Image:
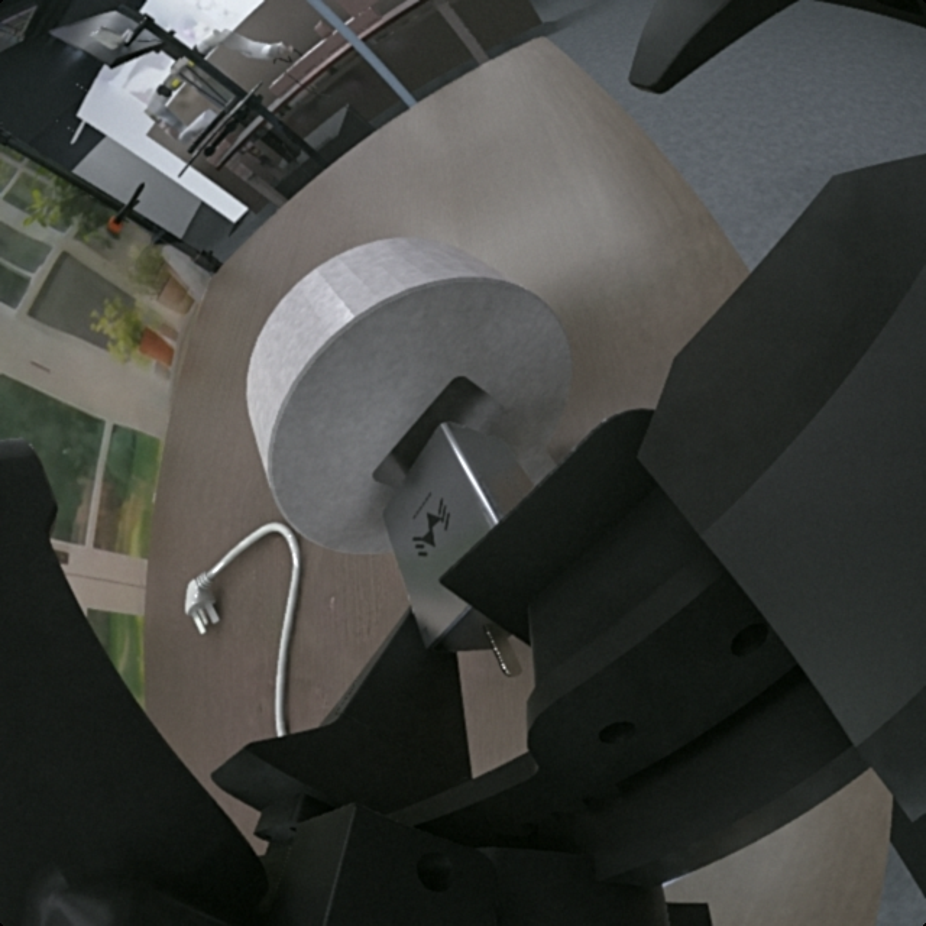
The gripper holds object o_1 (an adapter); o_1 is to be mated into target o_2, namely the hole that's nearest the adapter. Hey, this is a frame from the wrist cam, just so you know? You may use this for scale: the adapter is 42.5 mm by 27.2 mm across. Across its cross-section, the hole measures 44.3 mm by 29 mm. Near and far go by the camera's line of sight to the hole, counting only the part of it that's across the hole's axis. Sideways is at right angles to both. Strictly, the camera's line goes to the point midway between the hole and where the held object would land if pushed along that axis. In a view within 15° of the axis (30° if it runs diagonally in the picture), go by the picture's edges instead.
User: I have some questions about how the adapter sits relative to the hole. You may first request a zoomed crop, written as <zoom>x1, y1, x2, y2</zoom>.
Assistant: <zoom>250, 240, 770, 760</zoom>
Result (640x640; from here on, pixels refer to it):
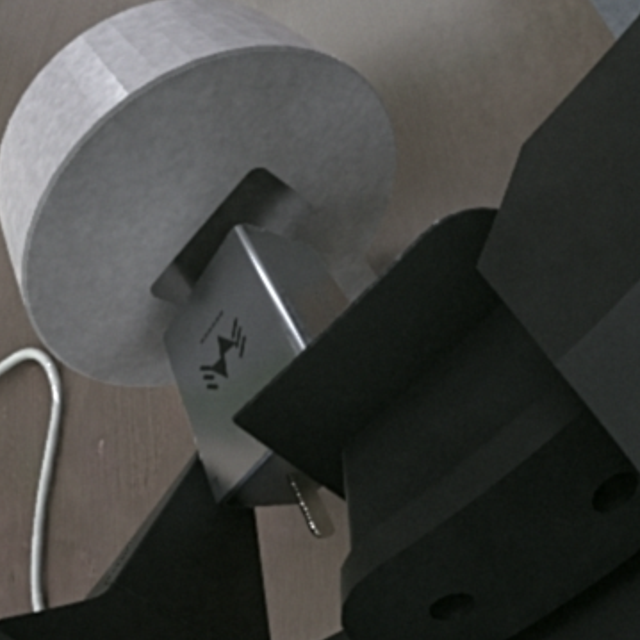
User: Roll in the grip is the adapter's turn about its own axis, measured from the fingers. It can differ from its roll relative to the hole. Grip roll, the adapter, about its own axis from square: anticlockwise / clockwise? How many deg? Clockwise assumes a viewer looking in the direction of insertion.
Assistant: Anticlockwise, 9.7°
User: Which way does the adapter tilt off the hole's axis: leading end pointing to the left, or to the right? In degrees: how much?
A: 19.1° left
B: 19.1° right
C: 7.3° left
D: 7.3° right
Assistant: D
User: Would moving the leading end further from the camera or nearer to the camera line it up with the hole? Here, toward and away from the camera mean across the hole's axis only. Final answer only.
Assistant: Nearer
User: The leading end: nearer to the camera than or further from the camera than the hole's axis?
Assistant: Further
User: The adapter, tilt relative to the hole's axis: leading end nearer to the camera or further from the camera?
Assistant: Further
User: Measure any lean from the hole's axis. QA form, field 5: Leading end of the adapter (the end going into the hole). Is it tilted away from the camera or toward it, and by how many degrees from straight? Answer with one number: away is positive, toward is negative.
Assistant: 8.6°
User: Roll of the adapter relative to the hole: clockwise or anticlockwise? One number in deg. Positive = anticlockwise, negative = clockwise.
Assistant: 12.9
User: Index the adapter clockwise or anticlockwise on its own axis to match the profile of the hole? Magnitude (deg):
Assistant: Clockwise, 12.9°
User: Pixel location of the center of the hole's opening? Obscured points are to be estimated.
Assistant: (233, 248)
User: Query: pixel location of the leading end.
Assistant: (237, 295)
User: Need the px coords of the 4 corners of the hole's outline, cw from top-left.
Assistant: (257, 162), (316, 206), (214, 318), (144, 293)
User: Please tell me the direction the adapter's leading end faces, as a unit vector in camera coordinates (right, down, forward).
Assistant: [-0.34, -0.63, 0.70]
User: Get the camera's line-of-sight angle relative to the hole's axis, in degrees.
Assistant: 50.1°
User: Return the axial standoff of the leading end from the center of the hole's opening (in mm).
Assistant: 8 mm
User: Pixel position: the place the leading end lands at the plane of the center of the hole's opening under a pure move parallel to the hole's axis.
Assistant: (222, 275)
